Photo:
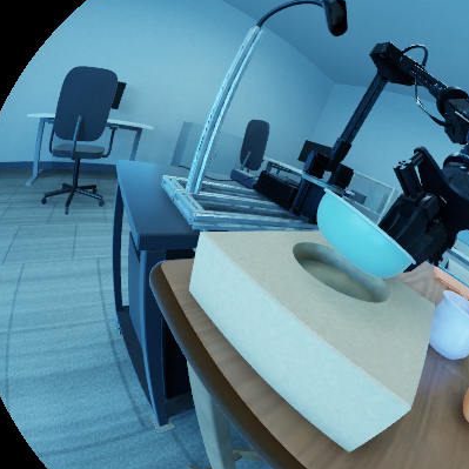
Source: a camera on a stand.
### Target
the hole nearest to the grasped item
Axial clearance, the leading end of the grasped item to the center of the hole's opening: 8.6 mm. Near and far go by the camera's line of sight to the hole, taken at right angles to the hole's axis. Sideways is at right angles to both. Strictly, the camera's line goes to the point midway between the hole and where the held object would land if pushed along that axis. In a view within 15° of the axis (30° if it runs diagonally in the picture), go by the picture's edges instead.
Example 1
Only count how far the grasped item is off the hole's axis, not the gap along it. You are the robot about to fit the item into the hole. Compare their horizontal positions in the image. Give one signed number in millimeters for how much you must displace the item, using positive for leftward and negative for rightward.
-1.7 mm
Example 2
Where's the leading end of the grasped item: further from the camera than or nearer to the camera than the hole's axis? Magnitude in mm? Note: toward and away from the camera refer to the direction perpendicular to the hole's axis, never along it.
Can't tell exactly from this view: probably between 1.0 mm further and 11.0 mm further. A closer look or another angle would help.
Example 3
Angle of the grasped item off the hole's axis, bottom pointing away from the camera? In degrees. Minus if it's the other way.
-8
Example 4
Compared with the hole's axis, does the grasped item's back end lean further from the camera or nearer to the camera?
Further
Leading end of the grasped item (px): [347, 254]
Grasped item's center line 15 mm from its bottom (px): [362, 235]
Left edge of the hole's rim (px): [296, 244]
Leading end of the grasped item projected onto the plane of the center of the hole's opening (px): [341, 266]
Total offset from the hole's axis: 3.5 mm
